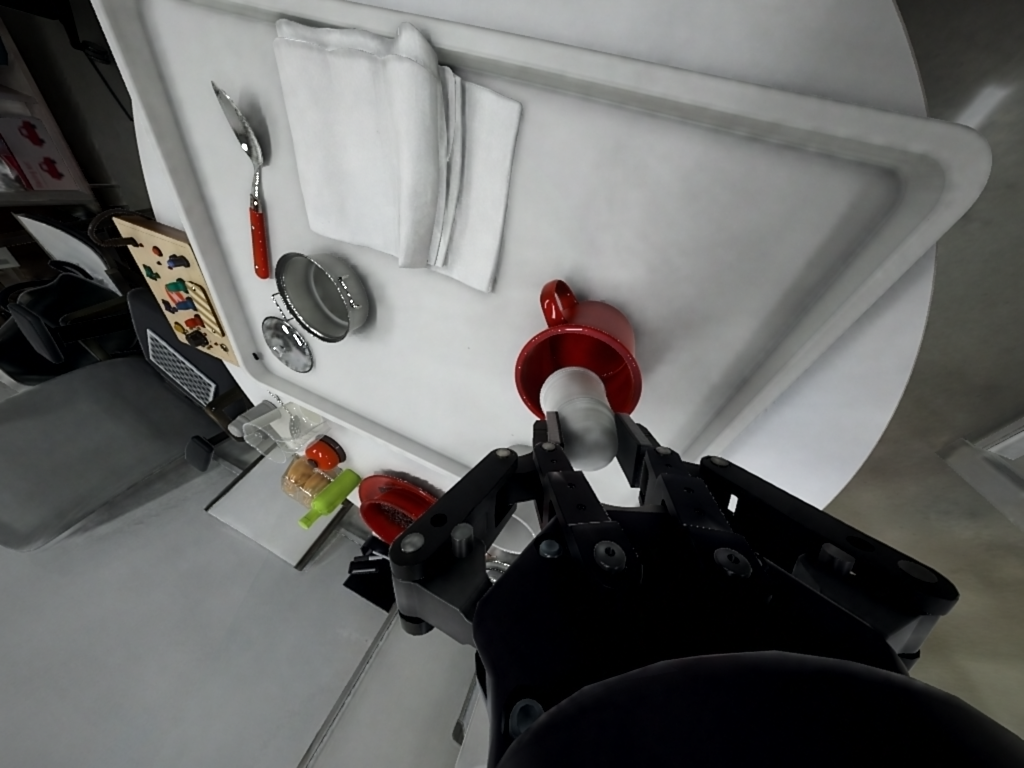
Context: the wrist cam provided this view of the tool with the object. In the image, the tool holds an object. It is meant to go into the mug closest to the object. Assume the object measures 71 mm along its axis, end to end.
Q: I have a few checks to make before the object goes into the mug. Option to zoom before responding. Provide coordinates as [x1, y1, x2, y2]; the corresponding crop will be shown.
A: [420, 270, 660, 510]
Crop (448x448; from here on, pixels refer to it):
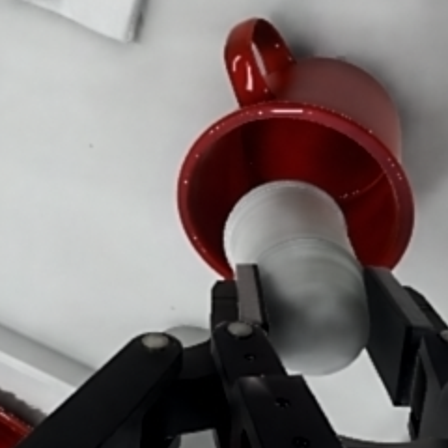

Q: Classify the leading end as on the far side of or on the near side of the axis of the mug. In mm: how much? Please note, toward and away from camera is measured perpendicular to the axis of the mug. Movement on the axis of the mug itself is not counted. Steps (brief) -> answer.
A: Leading end at x=284, y=237, mug at x=286, y=216
Gap along the axis ≈ 9.8 mm
Pushed straight in, it lands at x=289, y=224
Its miss has a component of 6.4 px to the far side
Scale that way ≈ 2.13 px/mm
Offset = 6.4 / 2.13 = 3.0 mm
Final answer: far side, 3.0 mm

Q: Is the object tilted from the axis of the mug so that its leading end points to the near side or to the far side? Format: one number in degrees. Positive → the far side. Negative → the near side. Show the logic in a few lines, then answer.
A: Leading end at x=284, y=237
50 mm back along its center line: x=307, y=299
If it were straight, that would be at x=253, y=326
The difference has a component of 35.8 px to the near side
At about 2.45 px/mm, that's 35.8 / 2.45 = 14.6 mm
Its tail end leans asin(14.6 / 50) = 17° that way, so its leading end points to the far side
Final answer: 17

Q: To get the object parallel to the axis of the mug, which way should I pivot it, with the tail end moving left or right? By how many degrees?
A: left, 14°
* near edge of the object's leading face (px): x=300, y=180
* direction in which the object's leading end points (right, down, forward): [0.06, -0.32, 0.95]
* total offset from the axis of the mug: 3.6 mm
